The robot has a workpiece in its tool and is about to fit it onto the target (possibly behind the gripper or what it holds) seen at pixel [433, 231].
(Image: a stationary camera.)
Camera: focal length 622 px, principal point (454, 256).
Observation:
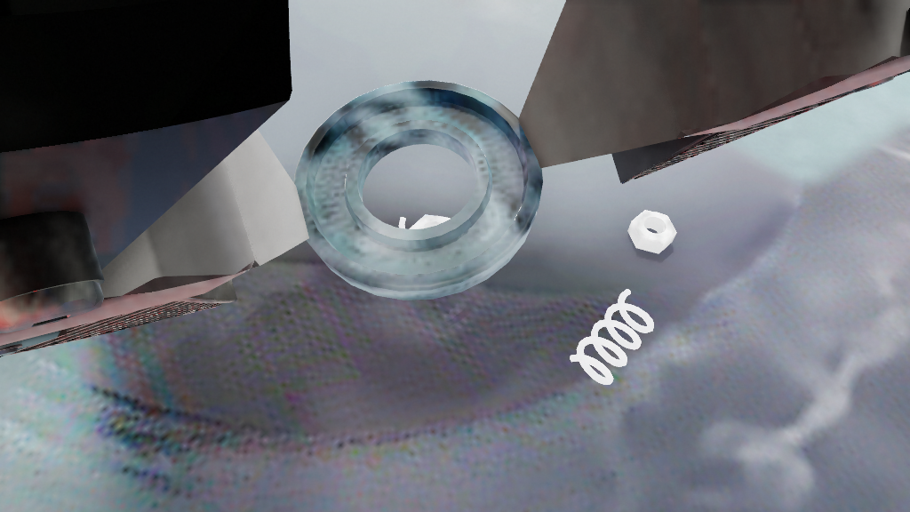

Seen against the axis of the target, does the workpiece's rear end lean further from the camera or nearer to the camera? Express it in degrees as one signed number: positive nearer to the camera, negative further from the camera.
10
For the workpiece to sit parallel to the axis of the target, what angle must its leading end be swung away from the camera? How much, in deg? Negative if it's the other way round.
-10
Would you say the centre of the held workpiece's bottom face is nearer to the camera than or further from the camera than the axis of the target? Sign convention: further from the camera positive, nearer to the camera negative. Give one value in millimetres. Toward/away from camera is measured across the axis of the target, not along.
4
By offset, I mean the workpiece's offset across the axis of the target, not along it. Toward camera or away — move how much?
4 mm toward the camera.
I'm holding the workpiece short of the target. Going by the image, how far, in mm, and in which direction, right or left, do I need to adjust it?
3 mm, right
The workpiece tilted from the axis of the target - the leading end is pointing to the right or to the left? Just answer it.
right
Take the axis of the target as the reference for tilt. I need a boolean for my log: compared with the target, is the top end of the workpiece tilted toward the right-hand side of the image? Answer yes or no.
no
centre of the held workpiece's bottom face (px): (419, 191)
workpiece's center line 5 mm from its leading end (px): (416, 176)
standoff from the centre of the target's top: 7 mm
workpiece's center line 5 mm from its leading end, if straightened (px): (419, 173)
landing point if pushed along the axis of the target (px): (419, 214)
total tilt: 12°
